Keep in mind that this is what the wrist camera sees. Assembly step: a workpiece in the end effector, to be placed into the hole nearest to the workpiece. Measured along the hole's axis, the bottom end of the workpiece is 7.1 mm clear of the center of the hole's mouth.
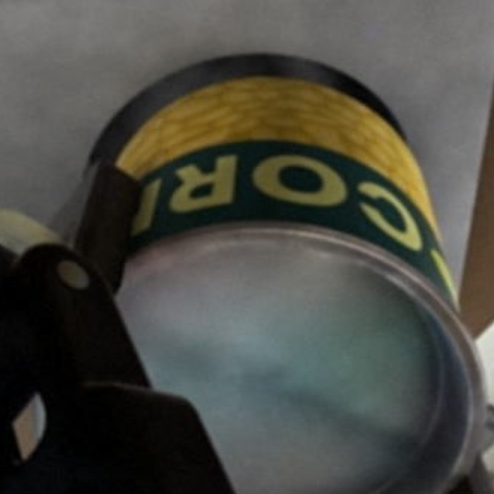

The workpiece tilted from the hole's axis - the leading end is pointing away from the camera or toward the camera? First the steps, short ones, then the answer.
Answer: If it were straight, the workpiece would be seen about 38° from end-on
It's seen about 31° from end-on
Its rear end leans 38 - 31 = 7° toward the camera, so its leading end points away from the camera
So: Away
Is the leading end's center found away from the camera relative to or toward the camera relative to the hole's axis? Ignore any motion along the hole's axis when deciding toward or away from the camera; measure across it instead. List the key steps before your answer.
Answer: Leading end at (267, 225), hole at (252, 201)
Gap along the axis ≈ 7.1 mm
Pushed straight in, it lands at (264, 204)
Its miss has a component of 5.3 px away from the camera
Scale that way ≈ 3.95 px/mm
Offset = 5.3 / 3.95 = 1.3 mm
So: Away
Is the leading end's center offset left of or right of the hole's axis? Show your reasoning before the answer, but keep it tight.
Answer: Leading end at (267, 225), hole at (252, 201)
Gap along the axis ≈ 7.1 mm
Pushed straight in, it lands at (264, 204)
Its miss has a component of 11.3 px right
Scale that way ≈ 4.93 px/mm
Offset = 11.3 / 4.93 = 2.3 mm
So: Right
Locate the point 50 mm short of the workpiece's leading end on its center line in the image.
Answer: (262, 395)
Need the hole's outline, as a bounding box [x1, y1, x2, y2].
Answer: [80, 53, 413, 325]
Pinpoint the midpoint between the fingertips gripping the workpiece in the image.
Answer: (253, 304)
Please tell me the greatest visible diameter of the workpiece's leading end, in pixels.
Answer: 323 px
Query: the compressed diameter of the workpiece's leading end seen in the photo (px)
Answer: 279 px
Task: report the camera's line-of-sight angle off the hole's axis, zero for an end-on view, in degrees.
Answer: 37°
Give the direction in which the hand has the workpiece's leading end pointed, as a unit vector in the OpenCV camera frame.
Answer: [-0.04, -0.41, 0.91]
